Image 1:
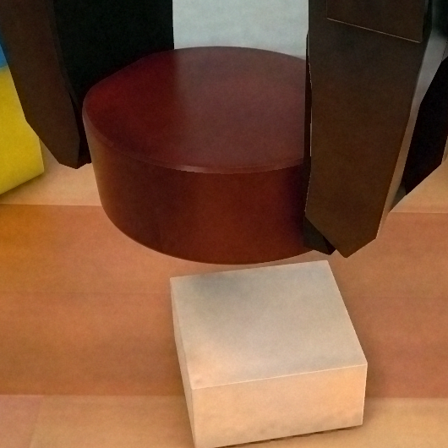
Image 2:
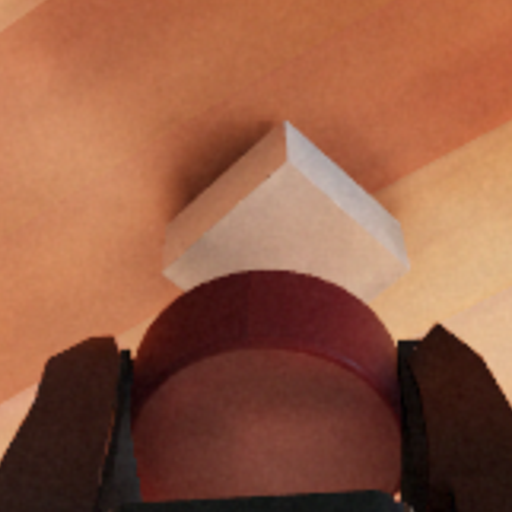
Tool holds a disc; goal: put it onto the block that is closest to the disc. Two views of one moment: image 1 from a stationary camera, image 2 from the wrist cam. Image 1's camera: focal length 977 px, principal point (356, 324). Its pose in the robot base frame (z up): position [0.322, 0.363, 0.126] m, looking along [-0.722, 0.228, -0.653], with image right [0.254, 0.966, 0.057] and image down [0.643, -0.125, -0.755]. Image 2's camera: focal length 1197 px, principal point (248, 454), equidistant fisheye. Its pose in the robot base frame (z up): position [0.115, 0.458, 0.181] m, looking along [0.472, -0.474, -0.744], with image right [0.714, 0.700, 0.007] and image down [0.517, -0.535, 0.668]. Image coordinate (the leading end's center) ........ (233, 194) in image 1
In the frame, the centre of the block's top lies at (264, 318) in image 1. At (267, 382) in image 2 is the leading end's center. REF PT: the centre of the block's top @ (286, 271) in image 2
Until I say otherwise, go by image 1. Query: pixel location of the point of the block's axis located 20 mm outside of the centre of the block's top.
(264, 223)

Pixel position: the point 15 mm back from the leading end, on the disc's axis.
(232, 105)

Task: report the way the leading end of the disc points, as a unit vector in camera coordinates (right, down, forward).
[-0.07, 0.78, 0.62]

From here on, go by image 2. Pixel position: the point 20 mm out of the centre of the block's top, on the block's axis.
(290, 343)

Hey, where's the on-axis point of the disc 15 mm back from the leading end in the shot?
(267, 446)

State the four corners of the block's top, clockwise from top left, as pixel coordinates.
(158, 273), (287, 158), (413, 270), (284, 371)

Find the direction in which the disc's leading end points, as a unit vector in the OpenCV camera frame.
[0.00, -0.64, 0.77]

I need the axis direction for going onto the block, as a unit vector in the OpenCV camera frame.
[-0.01, -0.67, 0.74]

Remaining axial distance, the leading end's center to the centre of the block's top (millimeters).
26 mm

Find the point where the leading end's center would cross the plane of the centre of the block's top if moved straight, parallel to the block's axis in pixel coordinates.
(264, 286)

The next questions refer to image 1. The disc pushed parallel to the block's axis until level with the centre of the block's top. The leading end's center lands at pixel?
(237, 319)

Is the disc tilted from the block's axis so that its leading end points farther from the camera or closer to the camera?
Closer

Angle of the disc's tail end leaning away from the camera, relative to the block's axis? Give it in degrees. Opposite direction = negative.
2.2

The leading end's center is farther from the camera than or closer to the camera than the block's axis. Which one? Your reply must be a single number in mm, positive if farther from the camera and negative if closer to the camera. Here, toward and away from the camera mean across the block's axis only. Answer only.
0

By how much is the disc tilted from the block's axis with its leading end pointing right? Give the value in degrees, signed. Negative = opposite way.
-0.8

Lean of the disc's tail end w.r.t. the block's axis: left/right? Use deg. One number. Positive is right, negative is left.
0.8
